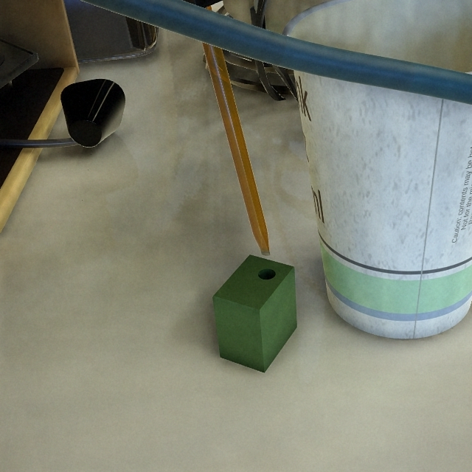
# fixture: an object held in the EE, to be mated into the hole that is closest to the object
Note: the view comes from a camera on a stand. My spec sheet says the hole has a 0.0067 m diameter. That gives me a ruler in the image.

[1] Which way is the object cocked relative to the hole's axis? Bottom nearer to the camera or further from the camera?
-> Nearer
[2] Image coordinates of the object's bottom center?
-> (265, 254)
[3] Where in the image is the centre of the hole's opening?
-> (266, 274)
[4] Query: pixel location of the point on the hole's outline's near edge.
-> (267, 279)
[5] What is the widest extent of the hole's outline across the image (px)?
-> 18
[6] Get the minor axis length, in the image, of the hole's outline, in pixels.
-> 11
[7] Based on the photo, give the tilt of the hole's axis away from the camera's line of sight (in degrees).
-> 52
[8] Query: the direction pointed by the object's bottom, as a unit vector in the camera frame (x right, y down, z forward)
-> [0.23, 0.82, 0.53]
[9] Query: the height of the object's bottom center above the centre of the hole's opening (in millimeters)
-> 10
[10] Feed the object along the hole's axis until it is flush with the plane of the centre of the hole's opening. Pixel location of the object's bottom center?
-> (267, 275)
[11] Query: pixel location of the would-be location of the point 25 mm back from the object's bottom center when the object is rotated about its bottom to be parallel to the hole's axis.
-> (261, 196)
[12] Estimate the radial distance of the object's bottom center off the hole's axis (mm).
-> 1
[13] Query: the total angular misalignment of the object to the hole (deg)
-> 9
